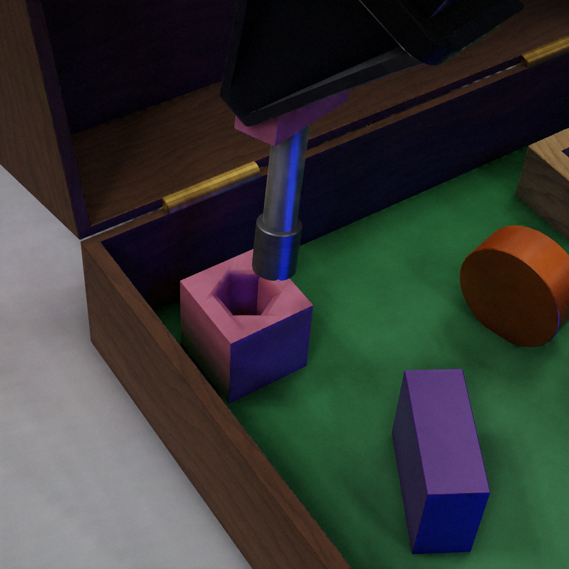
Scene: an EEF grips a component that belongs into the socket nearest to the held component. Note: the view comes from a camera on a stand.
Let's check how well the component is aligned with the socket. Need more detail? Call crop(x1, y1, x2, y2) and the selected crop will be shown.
crop(110, 120, 400, 410)
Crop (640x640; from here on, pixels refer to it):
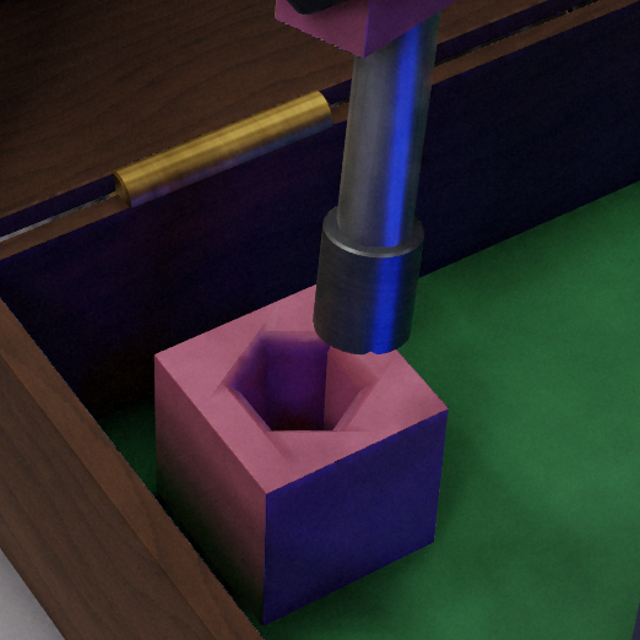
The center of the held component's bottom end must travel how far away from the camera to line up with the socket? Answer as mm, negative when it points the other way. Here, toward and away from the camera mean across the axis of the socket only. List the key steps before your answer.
Leading end at (361, 327), socket at (301, 380)
Gap along the axis ≈ 16.5 mm
Pushed straight in, it lands at (355, 422)
Its miss has a component of 38.2 px toward the camera
Scale that way ≈ 6.19 px/mm
Offset = 38.2 / 6.19 = 6.2 mm
So: 6.2
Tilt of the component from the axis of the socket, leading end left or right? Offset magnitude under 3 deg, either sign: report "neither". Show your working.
Leading end at (361, 327)
30 mm back along its center line: (389, 103)
If it were straight, that would be at (375, 132)
The difference has a component of 12.6 px right
At about 9.35 px/mm, that's 12.6 / 9.35 = 1.3 mm
Its top leans asin(1.3 / 30) = 2° that way, so its leading end points left
So: neither
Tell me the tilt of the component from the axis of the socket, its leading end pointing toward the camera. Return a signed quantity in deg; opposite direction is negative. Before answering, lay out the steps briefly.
Leading end at (361, 327)
30 mm back along its center line: (389, 103)
If it were straight, that would be at (375, 132)
The difference has a component of 33.4 px away from the camera
At about 6.25 px/mm, that's 33.4 / 6.25 = 5.3 mm
Its top leans asin(5.3 / 30) = 10° that way, so its leading end points toward the camera
So: 10
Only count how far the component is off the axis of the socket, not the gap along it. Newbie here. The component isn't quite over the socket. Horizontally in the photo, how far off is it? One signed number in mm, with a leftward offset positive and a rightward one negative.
-6.8 mm
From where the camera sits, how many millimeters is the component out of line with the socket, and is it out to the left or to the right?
6.8 mm, to the right
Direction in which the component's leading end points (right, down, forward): [-0.10, 0.80, 0.60]
